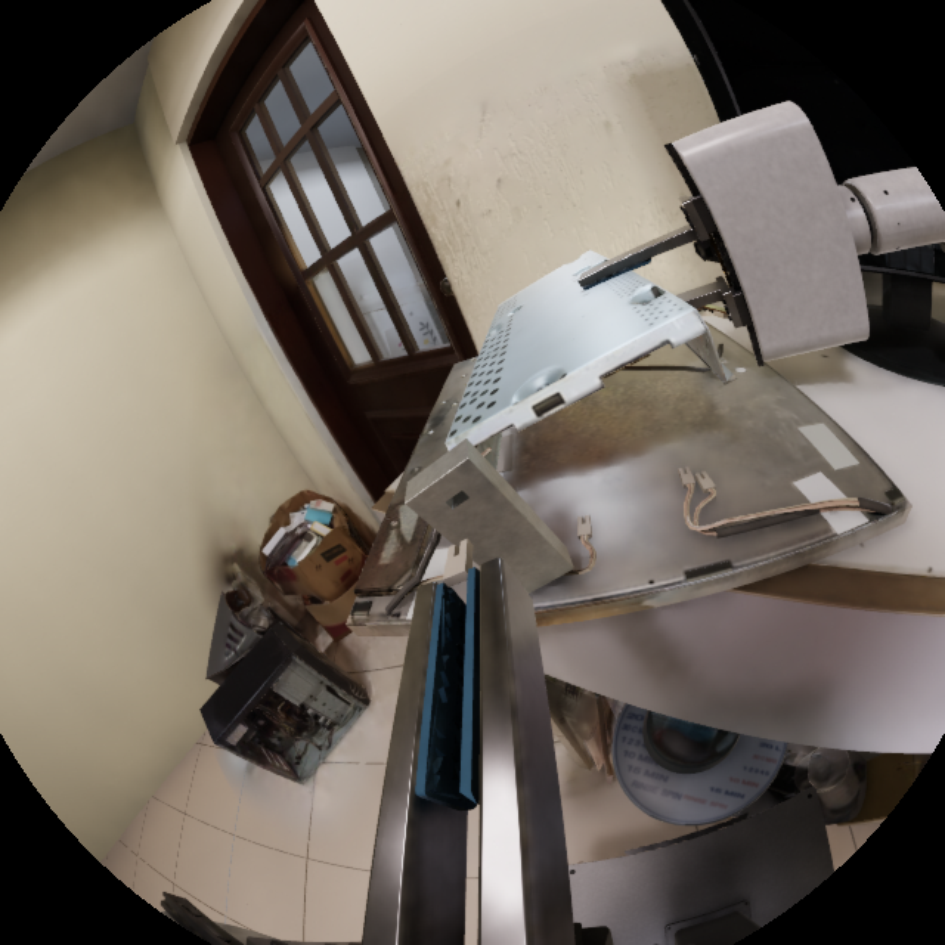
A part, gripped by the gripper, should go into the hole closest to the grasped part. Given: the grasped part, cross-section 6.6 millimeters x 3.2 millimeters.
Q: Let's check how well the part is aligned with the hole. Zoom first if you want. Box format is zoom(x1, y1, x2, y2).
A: zoom(390, 460, 560, 630)
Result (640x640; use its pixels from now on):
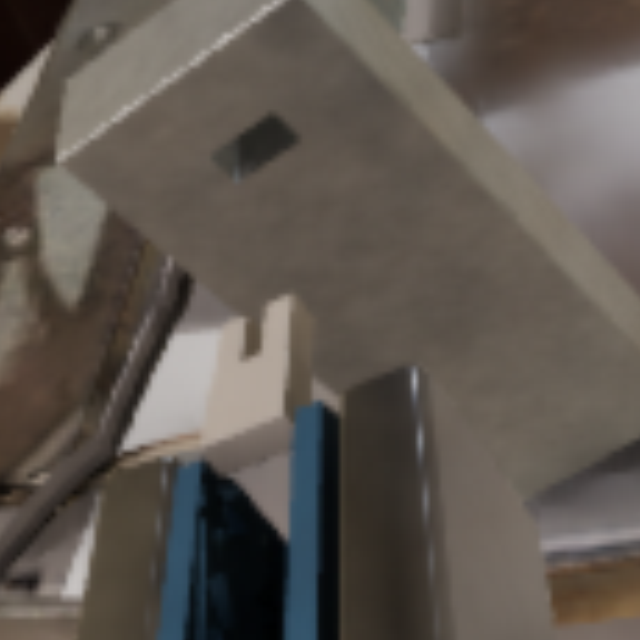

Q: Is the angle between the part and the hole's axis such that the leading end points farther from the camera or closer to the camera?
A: Farther

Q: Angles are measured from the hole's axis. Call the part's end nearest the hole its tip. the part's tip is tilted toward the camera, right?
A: no

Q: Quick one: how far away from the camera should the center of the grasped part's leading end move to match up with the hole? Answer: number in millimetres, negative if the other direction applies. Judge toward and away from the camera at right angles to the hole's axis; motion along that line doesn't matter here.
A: +5

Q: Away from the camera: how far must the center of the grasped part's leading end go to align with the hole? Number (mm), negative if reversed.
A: +5

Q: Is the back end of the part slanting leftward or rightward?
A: It slants leftward.

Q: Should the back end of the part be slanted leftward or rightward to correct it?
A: It should be slanted rightward.
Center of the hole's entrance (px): (255, 148)
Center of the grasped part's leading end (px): (268, 323)
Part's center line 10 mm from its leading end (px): (256, 415)
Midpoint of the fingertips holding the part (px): (324, 510)
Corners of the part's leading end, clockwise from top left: (219, 324), (292, 291), (316, 322), (244, 355)
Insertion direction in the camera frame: [-0.06, -0.54, 0.84]
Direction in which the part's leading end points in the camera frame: [0.05, -0.44, 0.90]
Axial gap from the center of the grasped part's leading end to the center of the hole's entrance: 28 mm
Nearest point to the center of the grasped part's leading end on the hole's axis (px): (267, 375)
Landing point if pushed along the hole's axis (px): (255, 98)
